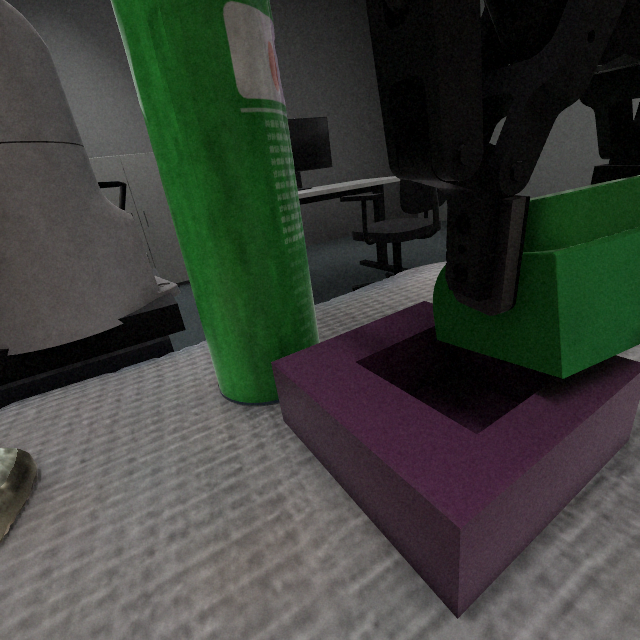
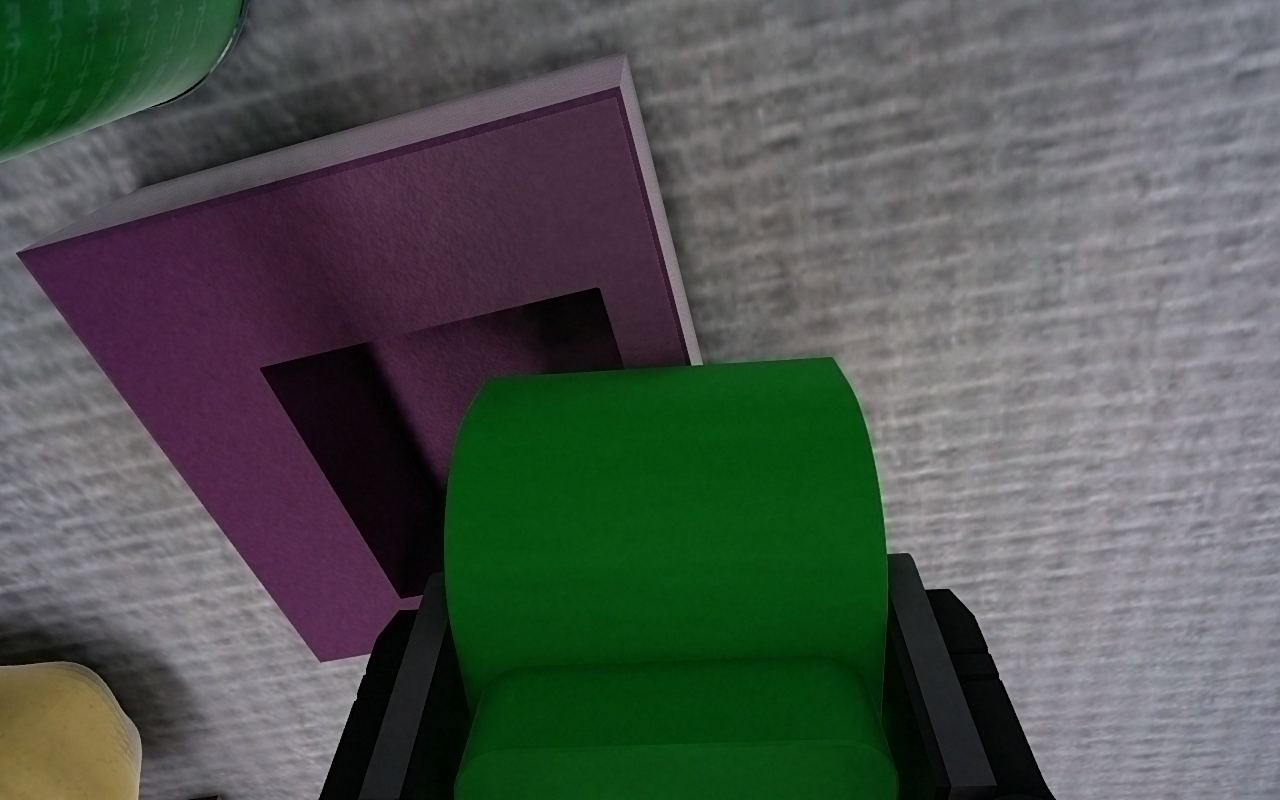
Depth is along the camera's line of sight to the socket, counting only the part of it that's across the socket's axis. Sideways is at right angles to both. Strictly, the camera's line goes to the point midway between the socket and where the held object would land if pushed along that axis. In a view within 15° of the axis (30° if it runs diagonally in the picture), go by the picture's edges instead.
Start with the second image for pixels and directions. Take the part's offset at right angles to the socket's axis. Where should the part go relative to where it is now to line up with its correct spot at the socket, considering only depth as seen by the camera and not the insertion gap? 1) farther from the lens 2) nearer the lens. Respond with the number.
2
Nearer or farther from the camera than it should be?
farther
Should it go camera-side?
Yes.
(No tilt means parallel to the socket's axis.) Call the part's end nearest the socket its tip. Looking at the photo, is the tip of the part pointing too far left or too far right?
It's pointing too far right.
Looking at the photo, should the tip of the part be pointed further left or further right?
It should be pointed further left.
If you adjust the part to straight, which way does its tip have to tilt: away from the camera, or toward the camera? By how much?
Toward the camera, 10 degrees
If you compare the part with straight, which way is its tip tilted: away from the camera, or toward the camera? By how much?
Away from the camera, 10 degrees
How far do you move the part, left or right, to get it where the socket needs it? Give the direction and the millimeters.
35.2 mm left
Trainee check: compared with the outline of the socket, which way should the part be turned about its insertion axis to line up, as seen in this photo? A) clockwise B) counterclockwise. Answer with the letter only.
B
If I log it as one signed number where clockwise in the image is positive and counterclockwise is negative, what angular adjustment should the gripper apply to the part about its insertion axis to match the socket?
-10°
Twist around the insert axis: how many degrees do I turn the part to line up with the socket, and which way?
10°, counterclockwise
